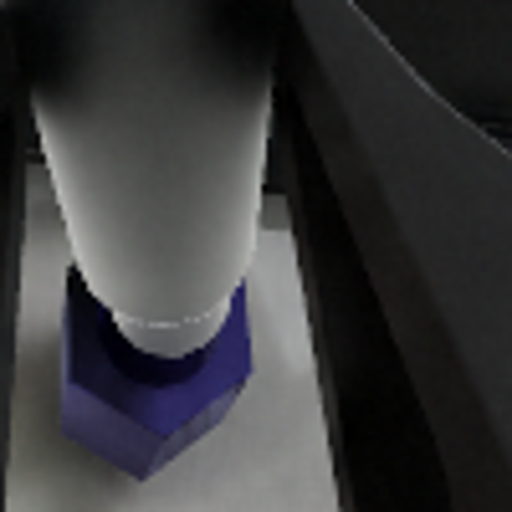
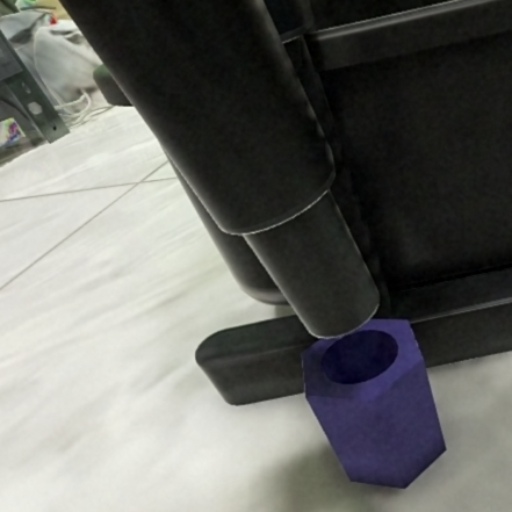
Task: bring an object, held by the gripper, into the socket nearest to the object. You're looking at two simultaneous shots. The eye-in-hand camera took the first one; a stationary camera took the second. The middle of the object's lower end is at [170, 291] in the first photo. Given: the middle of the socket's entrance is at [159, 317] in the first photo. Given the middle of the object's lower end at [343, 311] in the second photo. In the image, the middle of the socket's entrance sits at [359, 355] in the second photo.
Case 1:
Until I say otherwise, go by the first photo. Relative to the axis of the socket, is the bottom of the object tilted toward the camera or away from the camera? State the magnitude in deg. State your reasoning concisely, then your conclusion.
If it were straight, the object would be seen about 18° from end-on
It's seen about 15° from end-on
Its back end leans 18 - 15 = 3° toward the camera, so its bottom points away from the camera
=> away, 3 deg

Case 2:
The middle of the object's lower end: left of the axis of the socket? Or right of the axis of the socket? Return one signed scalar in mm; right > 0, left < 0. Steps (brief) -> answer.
Bottom at [170, 291], socket at [159, 317]
Gap along the axis ≈ 16.0 mm
Pushed straight in, it lands at [161, 318]
Its miss has a component of 1.8 px right
Scale that way ≈ 5.31 px/mm
Offset = 1.8 / 5.31 = 0.3 mm
=> 0.3

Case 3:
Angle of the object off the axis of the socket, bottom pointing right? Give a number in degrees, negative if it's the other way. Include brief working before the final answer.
Bottom at [170, 291]
50 mm back along its center line: [161, 188]
If it were straight, that would be at [208, 181]
The difference has a component of 42.3 px left
At about 7.03 px/mm, that's 42.3 / 7.03 = 6.0 mm
Its back end leans asin(6.0 / 50) = 7° that way, so its bottom points right
=> 7
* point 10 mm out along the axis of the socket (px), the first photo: [164, 301]
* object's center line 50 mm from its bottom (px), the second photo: [232, 119]
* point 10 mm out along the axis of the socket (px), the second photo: [349, 329]
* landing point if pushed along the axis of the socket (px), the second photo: [360, 355]
